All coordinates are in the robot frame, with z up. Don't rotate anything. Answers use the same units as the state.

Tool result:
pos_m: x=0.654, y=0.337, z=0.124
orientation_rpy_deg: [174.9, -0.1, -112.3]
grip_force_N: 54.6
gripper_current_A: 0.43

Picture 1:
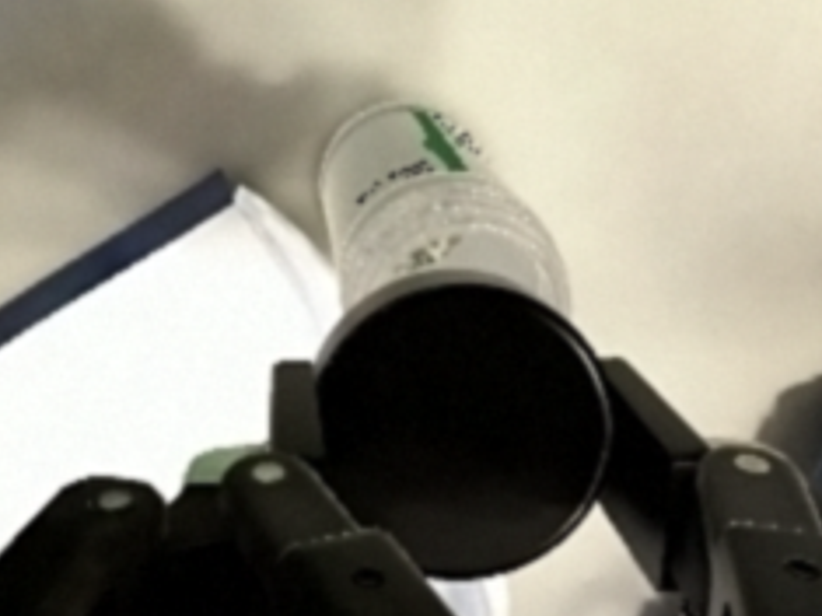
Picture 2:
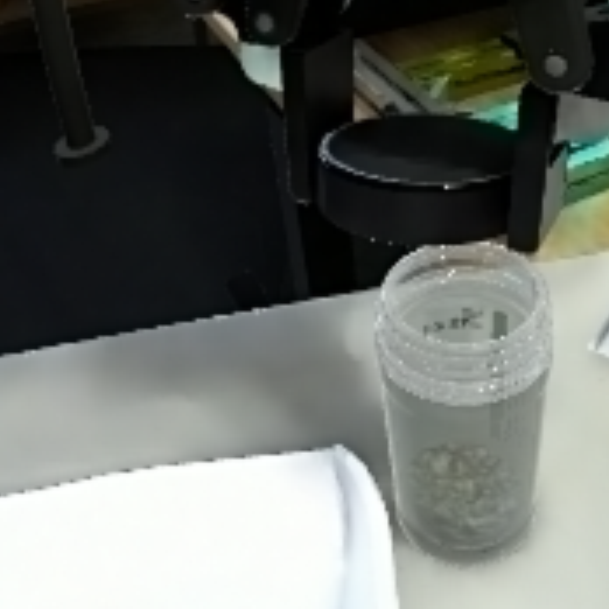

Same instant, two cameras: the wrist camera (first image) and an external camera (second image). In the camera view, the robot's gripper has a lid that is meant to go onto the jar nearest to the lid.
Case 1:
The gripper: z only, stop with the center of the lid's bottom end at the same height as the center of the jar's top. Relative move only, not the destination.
x=0.000, y=0.000, z=-0.028
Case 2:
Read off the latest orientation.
[174.9, -0.1, -112.3]
